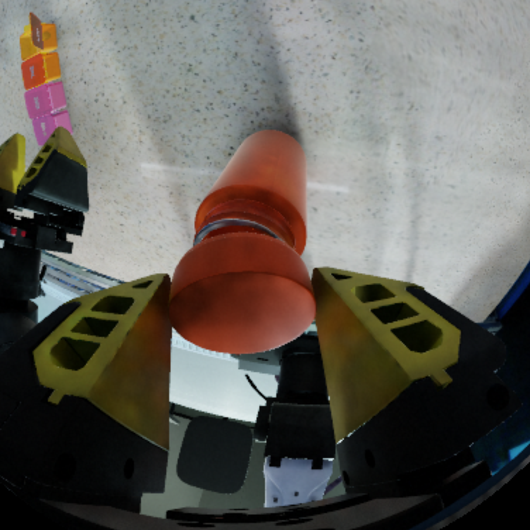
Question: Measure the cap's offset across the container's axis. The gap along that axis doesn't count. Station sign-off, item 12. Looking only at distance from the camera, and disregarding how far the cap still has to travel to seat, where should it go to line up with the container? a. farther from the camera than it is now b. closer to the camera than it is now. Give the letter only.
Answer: b

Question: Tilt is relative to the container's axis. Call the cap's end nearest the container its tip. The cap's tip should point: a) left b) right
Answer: b

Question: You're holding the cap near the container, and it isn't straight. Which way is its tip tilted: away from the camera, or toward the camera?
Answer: away

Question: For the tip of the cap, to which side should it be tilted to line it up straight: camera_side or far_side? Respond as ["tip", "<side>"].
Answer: ["tip", "camera_side"]

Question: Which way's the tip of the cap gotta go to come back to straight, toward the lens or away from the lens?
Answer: Toward

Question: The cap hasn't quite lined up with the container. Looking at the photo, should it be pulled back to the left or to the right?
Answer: It should be pulled back to the left.

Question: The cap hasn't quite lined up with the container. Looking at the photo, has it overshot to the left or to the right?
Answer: It has overshot to the right.

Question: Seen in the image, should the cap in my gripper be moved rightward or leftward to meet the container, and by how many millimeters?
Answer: Leftward, 2 mm
